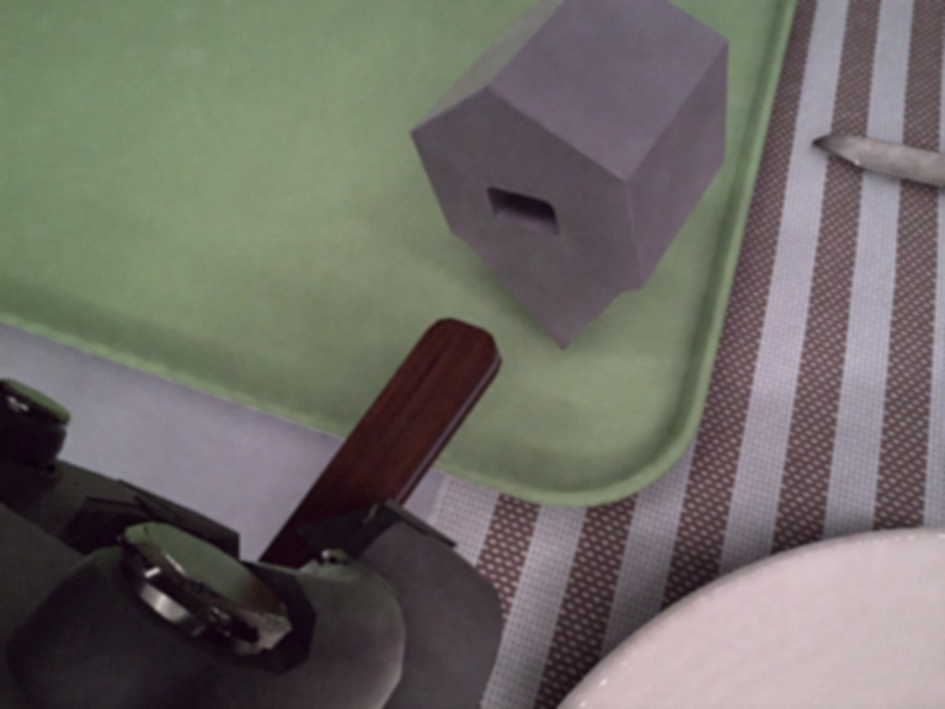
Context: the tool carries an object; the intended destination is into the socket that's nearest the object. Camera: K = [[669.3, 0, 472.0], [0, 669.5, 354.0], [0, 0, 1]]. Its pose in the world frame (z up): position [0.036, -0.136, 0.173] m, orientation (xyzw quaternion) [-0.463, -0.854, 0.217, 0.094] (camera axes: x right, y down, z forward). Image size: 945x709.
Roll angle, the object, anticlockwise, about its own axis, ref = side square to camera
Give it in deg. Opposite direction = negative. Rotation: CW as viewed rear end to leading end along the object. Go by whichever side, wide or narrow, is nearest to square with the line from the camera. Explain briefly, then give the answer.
Across its leading end, its midline runs from (448, 323) to (502, 343)
Square to the camera, that would run from (447, 314) to (502, 352)
So it's rolled about 34° anticlockwise
Final answer: 34

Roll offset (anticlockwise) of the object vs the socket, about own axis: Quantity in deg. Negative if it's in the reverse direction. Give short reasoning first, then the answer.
Across its leading end, its midline runs from (448, 323) to (502, 343)
Matched to the socket, that would run from (448, 323) to (502, 343)
So it's rolled about 0°
Final answer: 0

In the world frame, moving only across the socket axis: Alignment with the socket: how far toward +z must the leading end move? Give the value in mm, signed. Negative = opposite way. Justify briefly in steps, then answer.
Move to the right ≈ -7.6 mm, along [0.00, 0.94, -0.35]
Move away from the viewer ≈ 0.0 mm, along [0.00, -0.35, -0.94]
z: -7.6 × -0.35 + 0.0 × -0.94 = 2.7 mm
Final answer: 2.7

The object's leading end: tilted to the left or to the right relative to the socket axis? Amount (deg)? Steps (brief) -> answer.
Leading end at (474, 333)
30 mm back along its center line: (388, 454)
If it were straight, that would be at (385, 453)
The difference has a component of 3.2 px to the right
At about 5.39 px/mm, that's 3.2 / 5.39 = 0.6 mm
Its rear end leans asin(0.6 / 30) = 1° that way, so its leading end points to the left
Final answer: 1° left

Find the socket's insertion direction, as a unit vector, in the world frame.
[-1.00, 0.00, 0.00]

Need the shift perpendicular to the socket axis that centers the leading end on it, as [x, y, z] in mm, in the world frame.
[0.0, -7.1, 2.7]

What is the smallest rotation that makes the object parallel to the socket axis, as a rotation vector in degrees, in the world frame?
[0, 0, -1]

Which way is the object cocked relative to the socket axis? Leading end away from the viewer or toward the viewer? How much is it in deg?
1° away

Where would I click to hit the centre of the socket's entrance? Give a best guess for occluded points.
(522, 211)

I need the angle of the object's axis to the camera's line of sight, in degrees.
67

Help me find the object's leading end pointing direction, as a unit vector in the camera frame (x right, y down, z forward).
[0.54, -0.76, 0.37]

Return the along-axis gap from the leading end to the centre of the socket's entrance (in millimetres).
29.6

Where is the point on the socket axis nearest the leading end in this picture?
(445, 310)

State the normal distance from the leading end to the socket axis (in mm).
7.6
